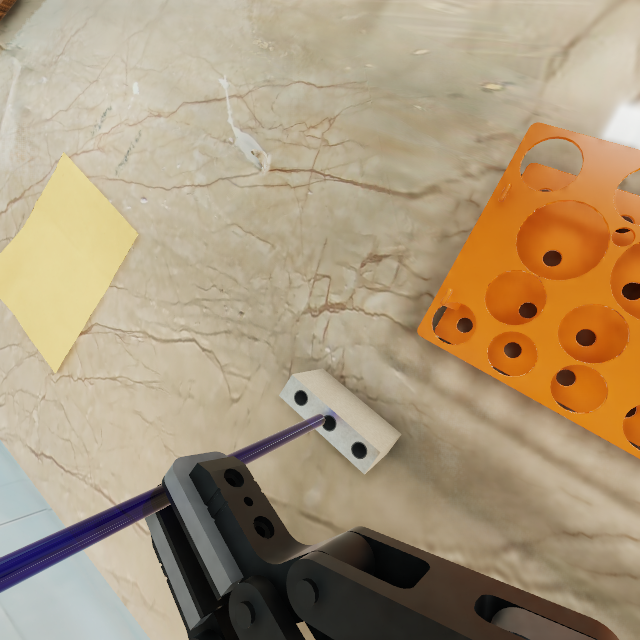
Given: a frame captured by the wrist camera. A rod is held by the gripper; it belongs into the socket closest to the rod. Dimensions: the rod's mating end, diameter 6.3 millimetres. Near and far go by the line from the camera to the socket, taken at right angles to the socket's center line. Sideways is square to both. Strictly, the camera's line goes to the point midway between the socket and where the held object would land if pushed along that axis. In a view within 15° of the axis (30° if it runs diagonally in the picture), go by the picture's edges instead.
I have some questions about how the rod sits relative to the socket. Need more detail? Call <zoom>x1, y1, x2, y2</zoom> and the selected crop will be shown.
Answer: <zoom>280, 360, 380, 460</zoom>
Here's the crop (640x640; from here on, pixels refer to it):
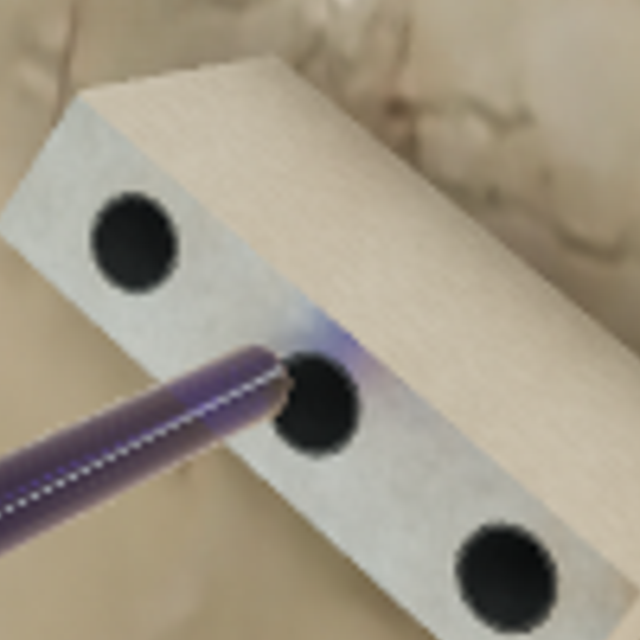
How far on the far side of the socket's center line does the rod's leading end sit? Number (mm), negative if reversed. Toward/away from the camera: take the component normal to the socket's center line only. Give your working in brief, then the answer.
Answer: Leading end at (266, 376), socket at (313, 404)
Gap along the axis ≈ 0.9 mm
Pushed straight in, it lands at (271, 374)
Its miss has a component of 26.3 px to the far side
Scale that way ≈ 10.64 px/mm
Offset = 26.3 / 10.64 = 2.5 mm
=> 2.5
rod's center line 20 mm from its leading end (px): (155, 430)
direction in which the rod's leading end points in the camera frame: [0.43, 0.02, 0.90]
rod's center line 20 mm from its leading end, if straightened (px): (150, 427)
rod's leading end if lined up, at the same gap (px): (308, 406)
